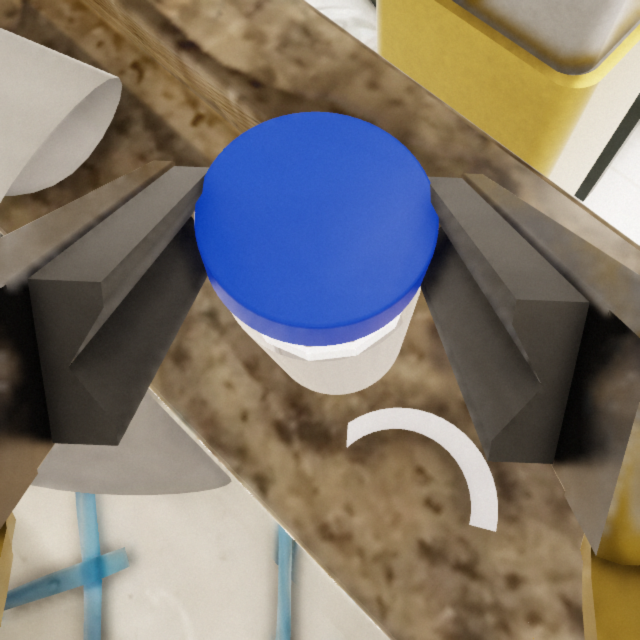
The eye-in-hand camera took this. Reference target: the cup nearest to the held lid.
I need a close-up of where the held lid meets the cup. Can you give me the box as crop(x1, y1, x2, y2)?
crop(50, 60, 440, 450)
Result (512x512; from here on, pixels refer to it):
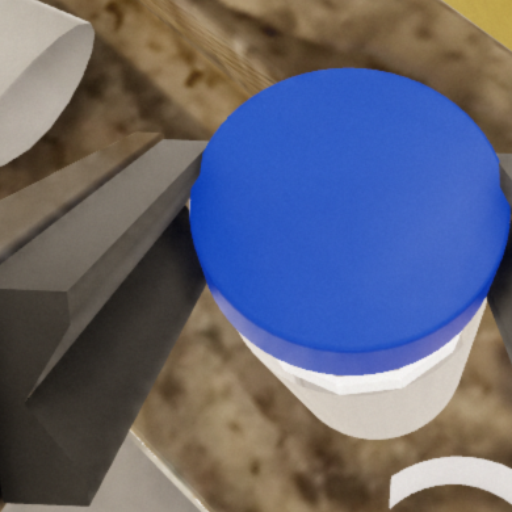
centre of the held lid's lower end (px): (349, 232)
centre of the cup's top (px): (356, 268)
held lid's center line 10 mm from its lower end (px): (350, 200)
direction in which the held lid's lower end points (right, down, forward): [-0.02, 0.34, 0.94]
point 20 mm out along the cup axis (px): (345, 216)
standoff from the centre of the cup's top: 10.4 mm
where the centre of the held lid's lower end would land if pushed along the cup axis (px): (355, 258)
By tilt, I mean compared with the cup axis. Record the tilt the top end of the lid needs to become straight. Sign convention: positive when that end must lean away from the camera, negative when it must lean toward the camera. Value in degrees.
-2.1°
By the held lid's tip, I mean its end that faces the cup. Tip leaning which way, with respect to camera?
Toward the camera.
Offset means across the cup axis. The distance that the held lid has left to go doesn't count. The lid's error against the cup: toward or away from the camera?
Away
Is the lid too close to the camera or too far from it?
Too far
